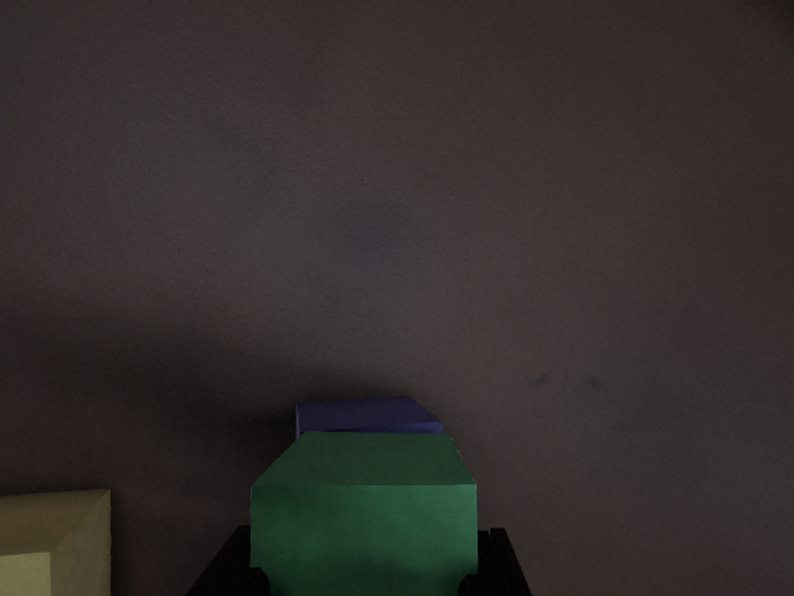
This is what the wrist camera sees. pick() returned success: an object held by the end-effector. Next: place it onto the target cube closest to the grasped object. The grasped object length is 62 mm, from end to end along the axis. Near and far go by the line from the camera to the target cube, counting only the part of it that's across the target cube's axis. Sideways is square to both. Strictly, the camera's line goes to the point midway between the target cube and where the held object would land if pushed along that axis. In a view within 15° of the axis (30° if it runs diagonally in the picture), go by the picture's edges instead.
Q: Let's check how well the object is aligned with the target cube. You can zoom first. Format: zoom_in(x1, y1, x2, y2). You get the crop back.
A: zoom_in(230, 286, 540, 596)
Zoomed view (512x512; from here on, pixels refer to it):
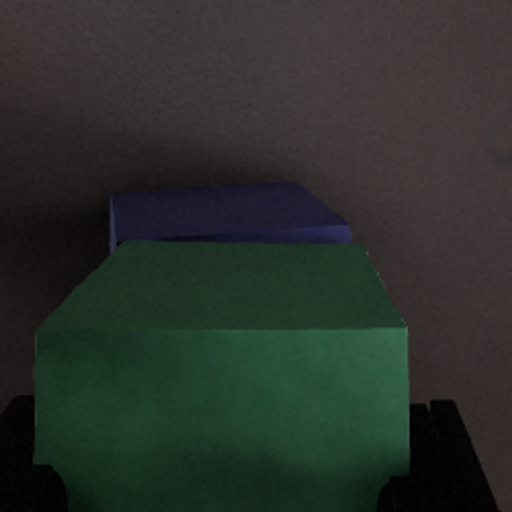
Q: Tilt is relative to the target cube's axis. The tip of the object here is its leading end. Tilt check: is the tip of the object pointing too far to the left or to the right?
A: right
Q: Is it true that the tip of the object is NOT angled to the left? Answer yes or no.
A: yes
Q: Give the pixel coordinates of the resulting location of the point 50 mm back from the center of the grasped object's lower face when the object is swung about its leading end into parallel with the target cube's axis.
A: [294, 485]
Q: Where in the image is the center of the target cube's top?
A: [238, 353]
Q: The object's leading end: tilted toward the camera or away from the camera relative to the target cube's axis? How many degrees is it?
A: away, 7°
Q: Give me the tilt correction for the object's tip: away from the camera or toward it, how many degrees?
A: Toward the camera, 7°
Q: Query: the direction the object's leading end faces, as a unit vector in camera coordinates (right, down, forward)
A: [0.01, 0.04, 1.00]
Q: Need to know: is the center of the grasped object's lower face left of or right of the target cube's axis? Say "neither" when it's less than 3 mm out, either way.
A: neither
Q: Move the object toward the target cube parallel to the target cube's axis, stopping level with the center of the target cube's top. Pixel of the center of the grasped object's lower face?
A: [235, 351]
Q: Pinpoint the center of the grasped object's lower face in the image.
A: [242, 366]
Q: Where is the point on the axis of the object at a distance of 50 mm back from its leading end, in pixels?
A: [227, 481]
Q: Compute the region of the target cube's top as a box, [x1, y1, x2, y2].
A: [114, 223, 354, 492]
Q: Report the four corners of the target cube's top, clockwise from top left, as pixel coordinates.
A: [114, 238], [353, 223], [354, 461], [115, 492]
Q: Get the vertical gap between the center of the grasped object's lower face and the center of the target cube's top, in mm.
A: 9.2 mm
